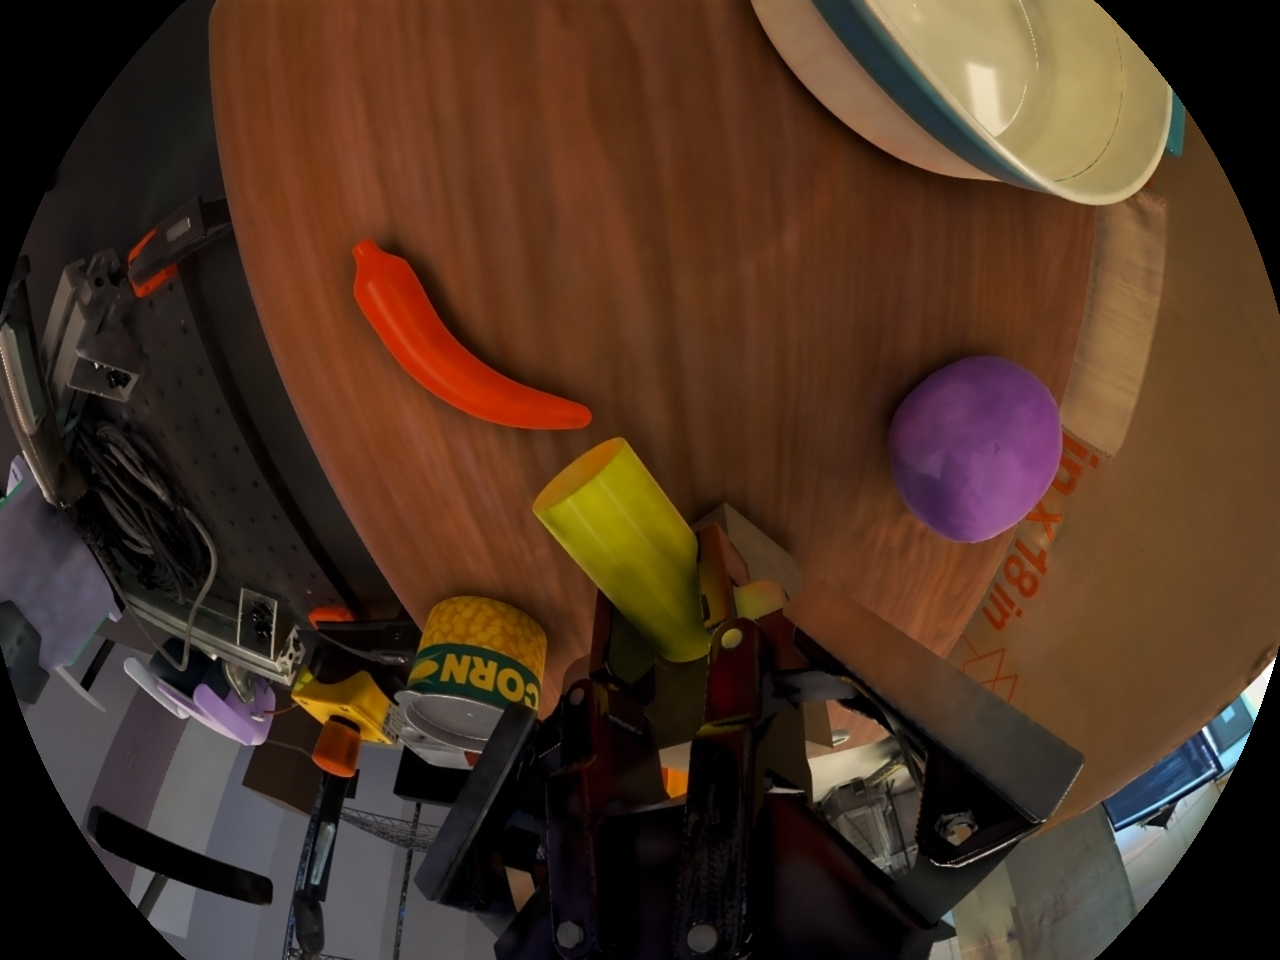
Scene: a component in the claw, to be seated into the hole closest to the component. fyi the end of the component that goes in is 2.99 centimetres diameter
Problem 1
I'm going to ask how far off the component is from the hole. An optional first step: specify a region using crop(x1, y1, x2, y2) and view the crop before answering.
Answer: crop(450, 300, 940, 790)
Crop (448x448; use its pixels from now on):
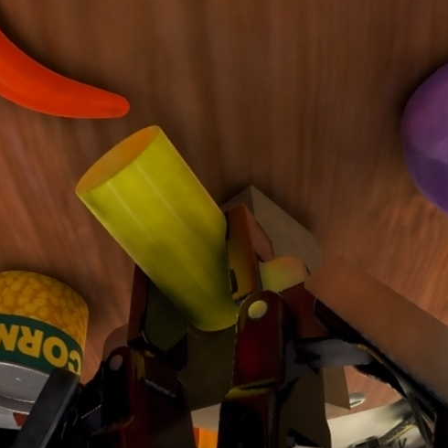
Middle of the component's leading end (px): [227, 295]
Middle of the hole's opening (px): [213, 299]
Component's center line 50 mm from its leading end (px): [135, 184]
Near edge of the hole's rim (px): [238, 313]
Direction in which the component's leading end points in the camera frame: [0.57, 0.76, 0.31]
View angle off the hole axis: 51°
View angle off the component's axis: 53°
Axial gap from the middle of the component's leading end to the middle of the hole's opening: 5.4 mm
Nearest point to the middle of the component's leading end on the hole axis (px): [203, 293]
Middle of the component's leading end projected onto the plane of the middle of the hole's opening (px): [237, 301]

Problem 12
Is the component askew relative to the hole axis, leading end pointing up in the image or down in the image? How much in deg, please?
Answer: Down, 17°

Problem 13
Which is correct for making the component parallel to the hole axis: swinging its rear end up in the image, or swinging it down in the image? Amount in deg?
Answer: Down, 17°

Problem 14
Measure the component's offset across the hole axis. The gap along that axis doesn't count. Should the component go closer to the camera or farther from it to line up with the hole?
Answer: Farther

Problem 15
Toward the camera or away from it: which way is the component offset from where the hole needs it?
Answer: Toward

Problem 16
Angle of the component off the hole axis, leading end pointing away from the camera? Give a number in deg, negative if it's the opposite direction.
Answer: -1

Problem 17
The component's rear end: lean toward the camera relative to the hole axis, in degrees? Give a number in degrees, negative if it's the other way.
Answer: -1
